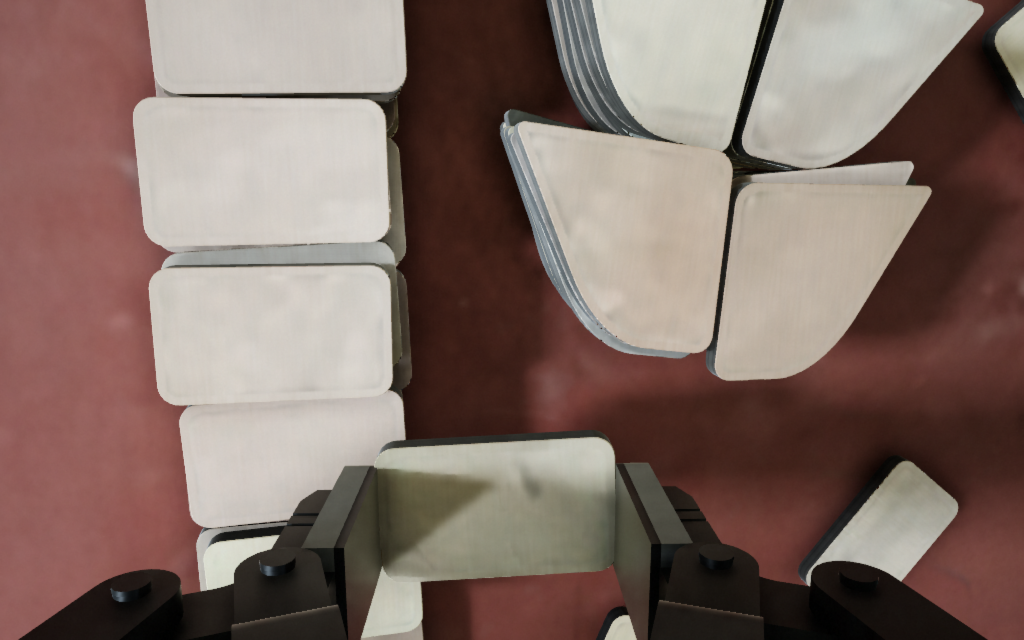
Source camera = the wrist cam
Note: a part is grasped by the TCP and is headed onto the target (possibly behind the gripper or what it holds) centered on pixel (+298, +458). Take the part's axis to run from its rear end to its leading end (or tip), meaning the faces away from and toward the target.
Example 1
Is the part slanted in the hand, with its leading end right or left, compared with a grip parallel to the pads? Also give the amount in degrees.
0°

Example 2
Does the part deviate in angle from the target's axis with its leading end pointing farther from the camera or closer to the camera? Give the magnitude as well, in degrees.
Farther, 1°

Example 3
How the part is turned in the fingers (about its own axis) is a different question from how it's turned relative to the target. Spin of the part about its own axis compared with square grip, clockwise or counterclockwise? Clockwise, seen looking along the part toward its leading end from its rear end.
Counterclockwise

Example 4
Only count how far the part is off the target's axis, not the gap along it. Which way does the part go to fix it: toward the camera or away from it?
Toward the camera, 6 mm.

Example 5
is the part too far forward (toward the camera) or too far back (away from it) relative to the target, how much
too far back, 6 mm

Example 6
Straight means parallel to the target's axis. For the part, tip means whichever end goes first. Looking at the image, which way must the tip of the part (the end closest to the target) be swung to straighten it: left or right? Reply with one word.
left

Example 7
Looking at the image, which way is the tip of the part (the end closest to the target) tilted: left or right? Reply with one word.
right

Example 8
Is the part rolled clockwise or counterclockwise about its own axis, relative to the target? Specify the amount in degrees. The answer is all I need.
Counterclockwise, 1°

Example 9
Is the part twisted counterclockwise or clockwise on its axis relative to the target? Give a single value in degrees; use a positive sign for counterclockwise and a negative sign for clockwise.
1

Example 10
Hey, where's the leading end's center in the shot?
x=497, y=501

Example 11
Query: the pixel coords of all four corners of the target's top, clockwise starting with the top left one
x=175, y=405, x=403, y=386, x=411, y=506, x=192, y=531

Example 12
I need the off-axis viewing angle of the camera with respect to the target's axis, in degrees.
22°

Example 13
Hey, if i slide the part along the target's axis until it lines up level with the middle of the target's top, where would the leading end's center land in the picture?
x=482, y=463
